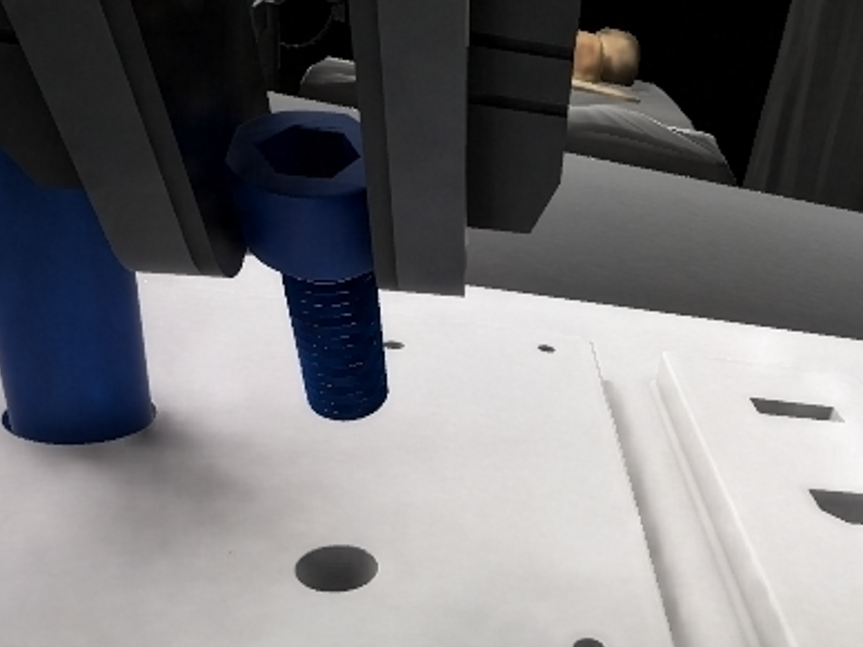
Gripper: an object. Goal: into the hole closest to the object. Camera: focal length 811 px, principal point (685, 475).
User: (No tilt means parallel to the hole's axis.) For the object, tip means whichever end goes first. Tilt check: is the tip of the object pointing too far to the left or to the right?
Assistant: right
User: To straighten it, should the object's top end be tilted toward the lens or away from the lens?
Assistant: Away from the lens, 21 degrees.
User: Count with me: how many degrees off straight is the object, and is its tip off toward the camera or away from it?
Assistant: 21 degrees, away from the camera.
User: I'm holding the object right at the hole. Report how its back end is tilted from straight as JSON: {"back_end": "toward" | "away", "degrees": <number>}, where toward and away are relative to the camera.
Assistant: {"back_end": "toward", "degrees": 21}
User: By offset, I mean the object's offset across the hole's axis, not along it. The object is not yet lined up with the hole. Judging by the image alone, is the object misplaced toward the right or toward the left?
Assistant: Toward the right
